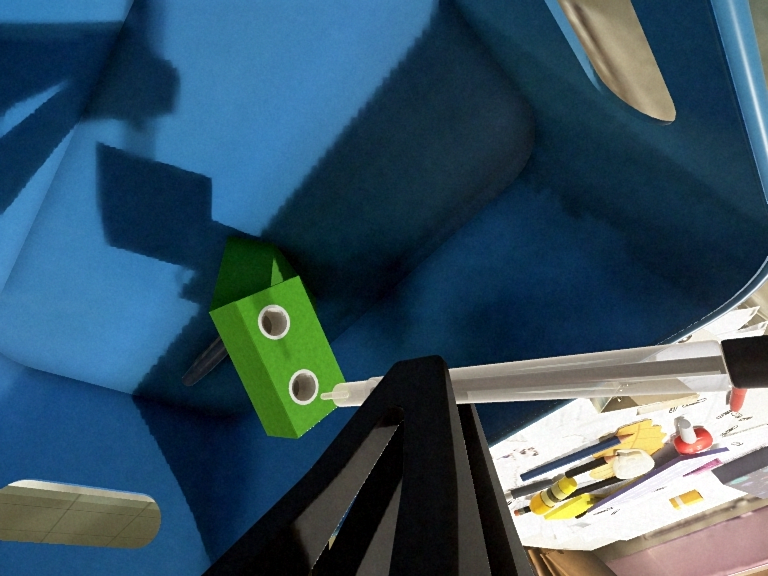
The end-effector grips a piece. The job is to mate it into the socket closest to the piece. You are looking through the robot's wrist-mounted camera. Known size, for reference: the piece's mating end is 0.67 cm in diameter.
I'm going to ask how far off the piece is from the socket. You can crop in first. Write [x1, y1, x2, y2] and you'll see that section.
[250, 340, 360, 450]
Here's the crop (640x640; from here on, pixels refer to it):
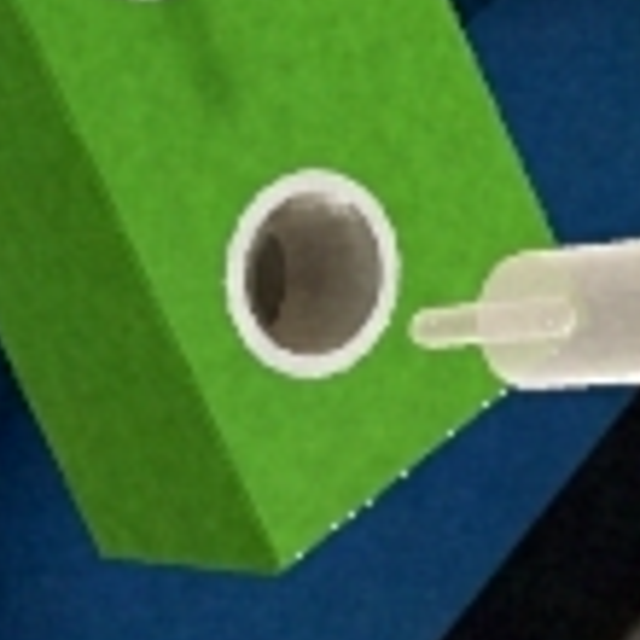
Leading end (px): (416, 328)
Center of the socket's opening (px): (315, 272)
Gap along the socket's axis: 8 mm
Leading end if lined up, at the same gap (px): (393, 267)
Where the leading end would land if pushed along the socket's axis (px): (337, 331)
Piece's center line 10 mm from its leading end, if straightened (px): (531, 324)
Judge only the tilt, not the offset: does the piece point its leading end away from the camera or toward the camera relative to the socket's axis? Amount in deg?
4.4 degrees toward
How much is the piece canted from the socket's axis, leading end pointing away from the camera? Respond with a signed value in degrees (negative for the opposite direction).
-4.4
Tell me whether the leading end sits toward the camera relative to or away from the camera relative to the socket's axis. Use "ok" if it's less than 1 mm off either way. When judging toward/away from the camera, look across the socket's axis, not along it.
Away
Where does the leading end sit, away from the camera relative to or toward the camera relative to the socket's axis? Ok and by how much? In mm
2 mm away
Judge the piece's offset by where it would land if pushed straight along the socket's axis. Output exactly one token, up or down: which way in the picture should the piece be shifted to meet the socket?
up
